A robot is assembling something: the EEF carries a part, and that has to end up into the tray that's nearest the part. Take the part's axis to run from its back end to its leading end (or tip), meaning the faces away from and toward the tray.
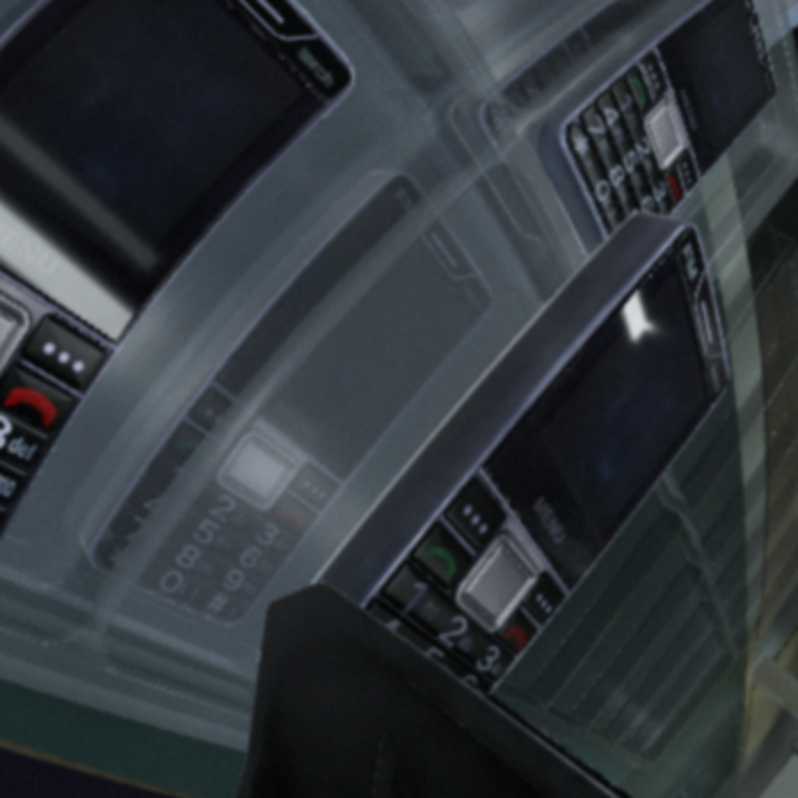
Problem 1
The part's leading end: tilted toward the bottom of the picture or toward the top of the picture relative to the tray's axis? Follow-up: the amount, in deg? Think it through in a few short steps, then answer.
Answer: Leading end at (508, 475)
10 mm back along its center line: (545, 495)
If it were straight, that would be at (544, 496)
The difference has a component of 1.0 px toward the top of the picture
At about 5.16 px/mm, that's 1.0 / 5.16 = 0.2 mm
Its back end leans asin(0.2 / 10) = 1° that way, so its leading end points toward the bottom of the picture
So: 1° down

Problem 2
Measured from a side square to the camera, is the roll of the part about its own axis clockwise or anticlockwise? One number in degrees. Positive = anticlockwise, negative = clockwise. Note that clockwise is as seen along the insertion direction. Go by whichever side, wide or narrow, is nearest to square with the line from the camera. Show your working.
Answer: Across its leading end, its midline runs from (327, 699) to (660, 292)
Square to the camera, that would run from (381, 710) to (634, 239)
So it's rolled about 18° clockwise
So: -18

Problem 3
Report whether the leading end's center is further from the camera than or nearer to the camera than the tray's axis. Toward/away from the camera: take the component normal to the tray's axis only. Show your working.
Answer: Leading end at (508, 475), tray at (401, 474)
Gap along the axis ≈ 30.3 mm
Pushed straight in, it lands at (415, 424)
Its miss has a component of 14.5 px nearer to the camera
Scale that way ≈ 3.07 px/mm
Offset = 14.5 / 3.07 = 4.7 mm
So: Nearer
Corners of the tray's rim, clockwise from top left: (513, 148), (617, 373), (318, 737), (86, 655)
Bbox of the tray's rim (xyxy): [86, 148, 617, 737]
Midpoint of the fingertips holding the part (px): (380, 642)
